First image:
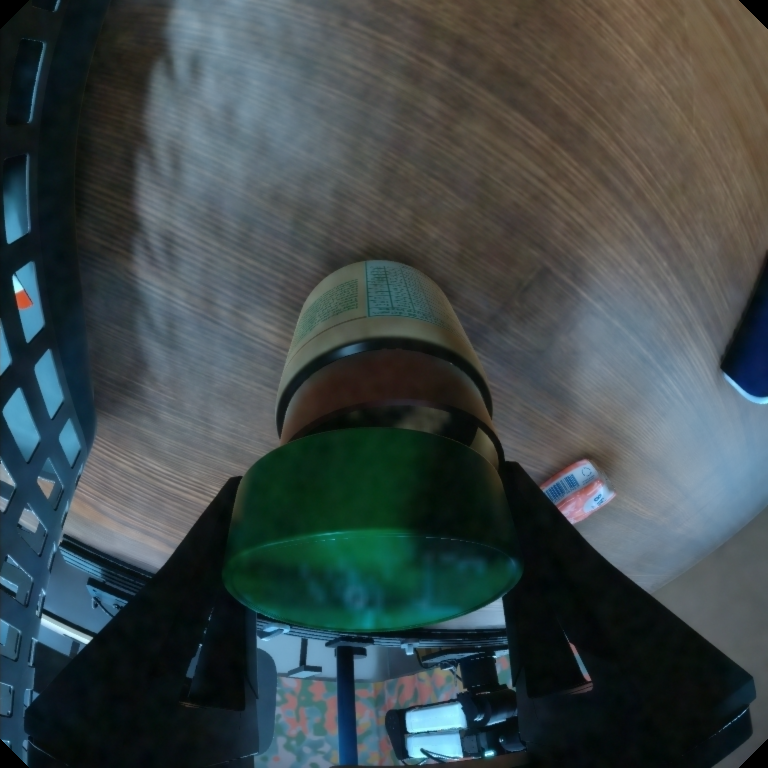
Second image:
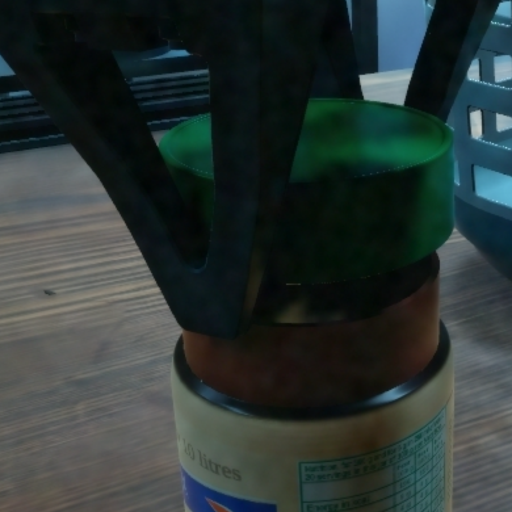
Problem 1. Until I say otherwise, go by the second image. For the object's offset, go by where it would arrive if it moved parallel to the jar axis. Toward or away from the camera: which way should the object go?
Toward the camera

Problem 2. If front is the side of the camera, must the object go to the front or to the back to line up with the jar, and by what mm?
To the front, 6.3 mm.

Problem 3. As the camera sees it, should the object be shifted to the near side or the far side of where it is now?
the near side

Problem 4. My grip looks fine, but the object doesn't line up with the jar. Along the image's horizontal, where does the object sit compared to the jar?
To the right of it.
